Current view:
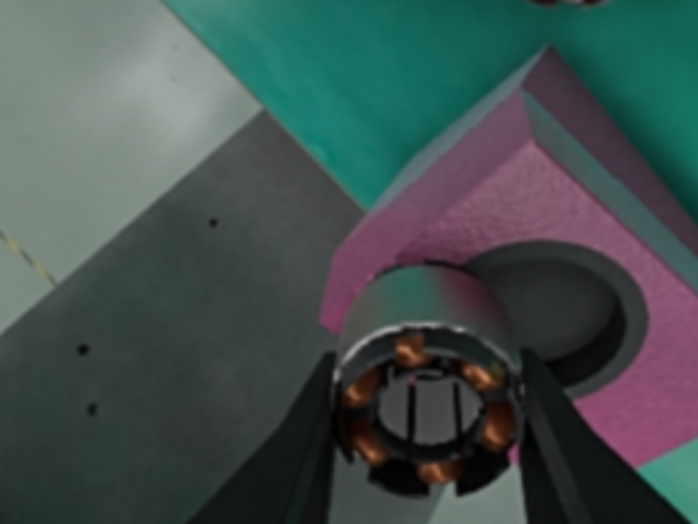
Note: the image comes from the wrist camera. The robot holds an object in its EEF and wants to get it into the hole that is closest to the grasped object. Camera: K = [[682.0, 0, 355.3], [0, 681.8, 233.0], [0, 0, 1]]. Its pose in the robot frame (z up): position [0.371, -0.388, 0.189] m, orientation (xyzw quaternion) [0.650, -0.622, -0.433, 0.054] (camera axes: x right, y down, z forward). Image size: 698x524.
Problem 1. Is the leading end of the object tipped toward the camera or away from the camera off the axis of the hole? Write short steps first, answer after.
If it were straight, the object would be seen about 40° from end-on
It's seen about 31° from end-on
Its rear end leans 40 - 31 = 9° toward the camera, so its leading end points away from the camera
=> away
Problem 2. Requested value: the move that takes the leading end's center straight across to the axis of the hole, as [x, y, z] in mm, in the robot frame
[-8.1, -26.4, -11.2]
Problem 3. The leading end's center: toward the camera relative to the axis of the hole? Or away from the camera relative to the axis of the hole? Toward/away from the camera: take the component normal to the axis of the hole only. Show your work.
Leading end at (426, 327), hole at (534, 330)
Gap along the axis ≈ 6.7 mm
Pushed straight in, it lands at (427, 311)
Its miss has a component of 24.0 px toward the camera
Scale that way ≈ 2.8 px/mm
Offset = 24.0 / 2.8 = 8.6 mm
=> toward
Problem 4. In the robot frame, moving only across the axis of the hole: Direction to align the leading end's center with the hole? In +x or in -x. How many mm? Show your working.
Move right ≈ 28.5 mm, along [0.01, -0.91, -0.42]
Move away from the camera ≈ 8.6 mm, along [-0.99, -0.07, 0.11]
x: 28.5 × 0.01 + 8.6 × -0.99 = -8.2 mm
=> 8.2 mm -x
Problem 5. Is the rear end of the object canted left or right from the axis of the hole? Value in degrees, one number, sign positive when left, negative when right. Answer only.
-2
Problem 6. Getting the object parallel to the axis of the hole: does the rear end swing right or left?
left
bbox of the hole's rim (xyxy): [445, 258, 626, 393]
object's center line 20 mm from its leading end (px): (426, 370)
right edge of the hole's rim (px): (626, 326)
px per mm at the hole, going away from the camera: 2.8
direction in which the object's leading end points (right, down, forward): [0.10, -0.40, 0.91]
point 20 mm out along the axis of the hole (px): (542, 382)
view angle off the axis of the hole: 41 degrees
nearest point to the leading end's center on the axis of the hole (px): (536, 346)
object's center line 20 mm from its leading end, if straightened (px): (425, 380)
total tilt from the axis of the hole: 9 degrees
